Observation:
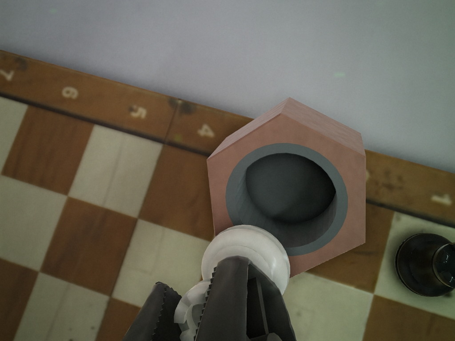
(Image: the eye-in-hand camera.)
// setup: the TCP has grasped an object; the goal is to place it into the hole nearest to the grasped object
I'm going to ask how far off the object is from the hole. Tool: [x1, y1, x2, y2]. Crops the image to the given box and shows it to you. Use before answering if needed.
[80, 80, 340, 340]
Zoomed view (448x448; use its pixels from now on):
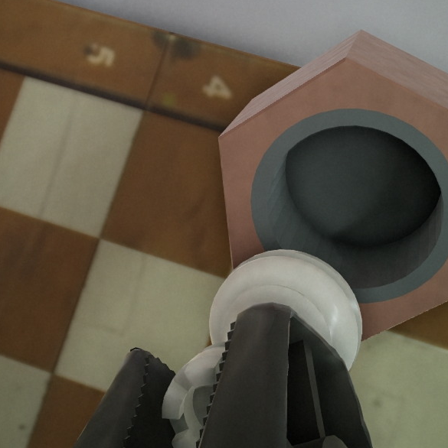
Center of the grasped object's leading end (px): (289, 319)
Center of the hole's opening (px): (353, 209)
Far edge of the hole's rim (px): (329, 283)
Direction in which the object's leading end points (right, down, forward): [0.30, -0.15, 0.94]
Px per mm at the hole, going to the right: 7.8
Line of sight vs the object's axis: 25°
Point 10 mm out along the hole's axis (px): (344, 242)
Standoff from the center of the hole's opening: 12 mm
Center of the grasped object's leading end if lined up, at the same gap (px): (342, 248)
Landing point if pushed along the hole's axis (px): (304, 275)

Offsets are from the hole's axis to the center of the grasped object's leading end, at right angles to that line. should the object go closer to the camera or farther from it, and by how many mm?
closer to the camera, 11 mm

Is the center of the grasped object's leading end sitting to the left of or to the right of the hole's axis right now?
Left

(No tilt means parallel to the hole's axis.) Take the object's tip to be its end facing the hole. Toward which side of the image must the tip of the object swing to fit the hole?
Left

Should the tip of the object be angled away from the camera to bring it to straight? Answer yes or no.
no
